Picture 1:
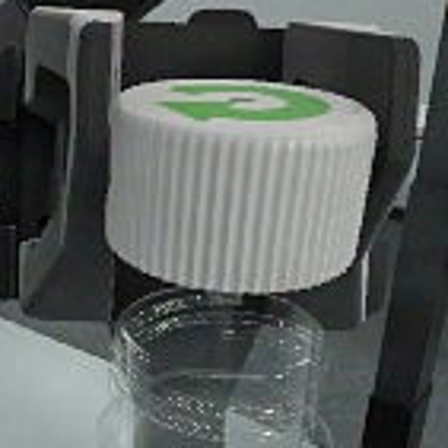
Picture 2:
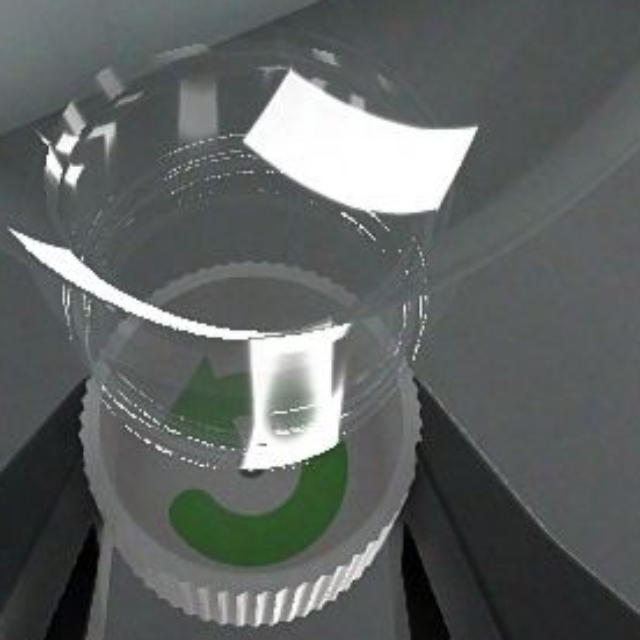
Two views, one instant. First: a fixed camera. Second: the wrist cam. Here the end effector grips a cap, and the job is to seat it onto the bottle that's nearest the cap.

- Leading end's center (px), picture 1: (229, 234)
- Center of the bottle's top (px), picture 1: (220, 324)
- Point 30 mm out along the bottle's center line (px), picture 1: (237, 85)
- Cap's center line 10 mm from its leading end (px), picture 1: (236, 158)
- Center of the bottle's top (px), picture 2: (247, 317)
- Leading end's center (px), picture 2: (252, 411)
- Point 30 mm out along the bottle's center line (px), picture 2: (243, 462)
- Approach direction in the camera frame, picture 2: [0.06, -0.67, -0.74]
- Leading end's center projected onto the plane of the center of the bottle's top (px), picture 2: (255, 350)
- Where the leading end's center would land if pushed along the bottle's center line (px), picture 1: (223, 313)
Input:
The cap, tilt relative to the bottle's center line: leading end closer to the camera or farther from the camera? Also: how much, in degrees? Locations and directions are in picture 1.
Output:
5 degrees farther
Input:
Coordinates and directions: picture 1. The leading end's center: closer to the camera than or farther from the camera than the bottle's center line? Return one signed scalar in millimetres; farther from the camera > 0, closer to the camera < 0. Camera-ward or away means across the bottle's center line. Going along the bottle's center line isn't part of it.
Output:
3.2
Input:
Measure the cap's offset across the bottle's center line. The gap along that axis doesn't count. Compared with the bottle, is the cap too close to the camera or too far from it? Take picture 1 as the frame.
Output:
Too far
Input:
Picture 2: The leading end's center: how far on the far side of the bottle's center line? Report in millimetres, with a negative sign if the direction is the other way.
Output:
-3.2
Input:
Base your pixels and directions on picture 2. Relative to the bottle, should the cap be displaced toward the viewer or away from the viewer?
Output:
Away from the viewer
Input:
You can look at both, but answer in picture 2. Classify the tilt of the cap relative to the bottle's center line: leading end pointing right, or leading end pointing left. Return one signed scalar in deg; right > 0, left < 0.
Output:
0
